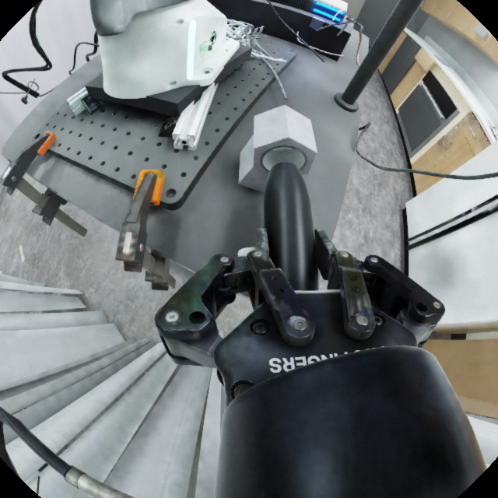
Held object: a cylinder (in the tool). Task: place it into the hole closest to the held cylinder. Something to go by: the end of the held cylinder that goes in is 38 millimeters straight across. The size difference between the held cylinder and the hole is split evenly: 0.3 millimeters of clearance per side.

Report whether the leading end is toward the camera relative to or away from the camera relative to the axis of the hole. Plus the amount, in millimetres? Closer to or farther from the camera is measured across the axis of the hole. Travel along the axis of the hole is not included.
0 mm
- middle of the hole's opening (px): x=283, y=161
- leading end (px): x=284, y=169
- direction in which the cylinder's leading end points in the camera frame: [0.00, -0.95, 0.31]
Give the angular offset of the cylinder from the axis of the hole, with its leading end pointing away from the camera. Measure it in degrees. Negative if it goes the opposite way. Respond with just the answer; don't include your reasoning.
1
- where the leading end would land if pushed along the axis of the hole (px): x=283, y=161
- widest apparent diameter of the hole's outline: 42 px
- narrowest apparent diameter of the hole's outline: 26 px
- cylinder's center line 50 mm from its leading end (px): x=288, y=220
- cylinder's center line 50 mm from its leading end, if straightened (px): x=287, y=220
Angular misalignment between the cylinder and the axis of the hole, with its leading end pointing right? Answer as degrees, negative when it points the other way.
-1
